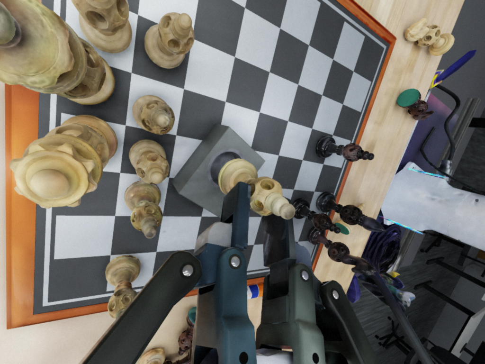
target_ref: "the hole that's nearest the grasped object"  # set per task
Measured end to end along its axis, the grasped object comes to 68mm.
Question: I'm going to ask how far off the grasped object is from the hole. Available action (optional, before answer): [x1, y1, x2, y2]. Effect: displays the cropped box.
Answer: [190, 120, 350, 280]
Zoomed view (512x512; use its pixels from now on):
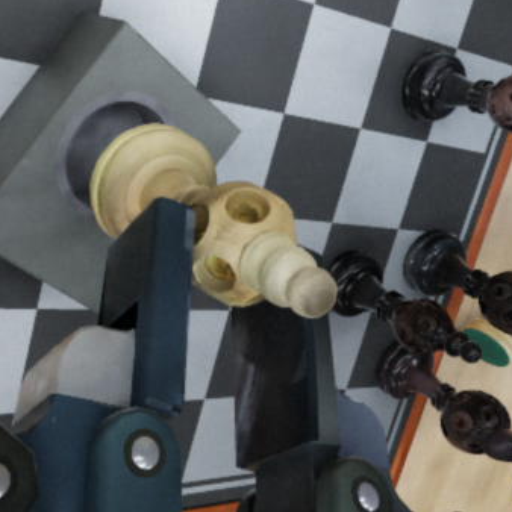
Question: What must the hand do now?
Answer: Tilt the grasped object's rear end 3 deg right and 3 deg down in the image, pivoting on its leading end. Move the grasped object 7.3 mm right and 3.5 mm down in the image. Then push it straight in.
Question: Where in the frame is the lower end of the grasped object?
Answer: [146, 184]
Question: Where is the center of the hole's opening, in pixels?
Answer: [120, 158]
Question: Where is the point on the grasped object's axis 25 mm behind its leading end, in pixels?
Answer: [195, 215]
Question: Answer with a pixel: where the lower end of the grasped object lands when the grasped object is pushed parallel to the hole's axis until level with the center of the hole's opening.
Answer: [95, 150]
